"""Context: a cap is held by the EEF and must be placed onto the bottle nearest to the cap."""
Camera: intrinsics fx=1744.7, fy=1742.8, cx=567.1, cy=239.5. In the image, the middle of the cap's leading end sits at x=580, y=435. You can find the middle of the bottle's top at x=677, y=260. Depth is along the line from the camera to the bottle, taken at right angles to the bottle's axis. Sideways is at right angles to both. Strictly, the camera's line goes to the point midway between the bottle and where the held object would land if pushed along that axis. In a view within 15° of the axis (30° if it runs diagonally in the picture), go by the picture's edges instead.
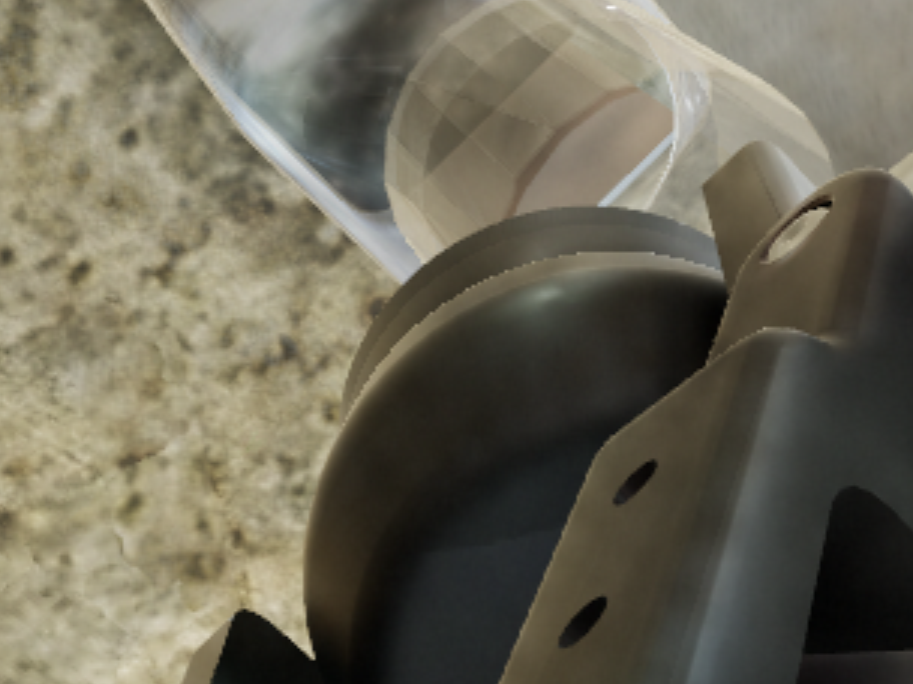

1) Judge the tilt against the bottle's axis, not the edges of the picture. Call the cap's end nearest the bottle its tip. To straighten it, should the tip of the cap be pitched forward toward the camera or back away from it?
The tip should be pitched forward toward the camera.
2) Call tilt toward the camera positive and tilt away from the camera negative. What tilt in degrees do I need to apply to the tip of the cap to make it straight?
+15°
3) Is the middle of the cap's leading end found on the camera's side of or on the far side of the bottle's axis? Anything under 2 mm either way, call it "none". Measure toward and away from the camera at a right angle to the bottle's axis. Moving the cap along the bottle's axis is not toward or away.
camera's side
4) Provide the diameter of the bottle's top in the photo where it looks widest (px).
379
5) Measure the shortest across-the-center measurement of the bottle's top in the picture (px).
310
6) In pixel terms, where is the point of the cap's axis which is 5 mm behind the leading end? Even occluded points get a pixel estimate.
x=586, y=456
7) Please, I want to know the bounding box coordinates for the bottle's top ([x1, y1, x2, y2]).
[498, 77, 841, 427]
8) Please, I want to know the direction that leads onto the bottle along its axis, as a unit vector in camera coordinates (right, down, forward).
[-0.38, -0.36, 0.85]
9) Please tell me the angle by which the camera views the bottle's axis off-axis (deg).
35
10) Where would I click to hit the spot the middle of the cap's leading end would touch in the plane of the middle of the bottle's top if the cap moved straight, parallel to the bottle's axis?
x=500, y=342
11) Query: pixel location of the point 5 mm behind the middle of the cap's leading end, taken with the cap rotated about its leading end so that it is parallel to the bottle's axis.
x=601, y=458
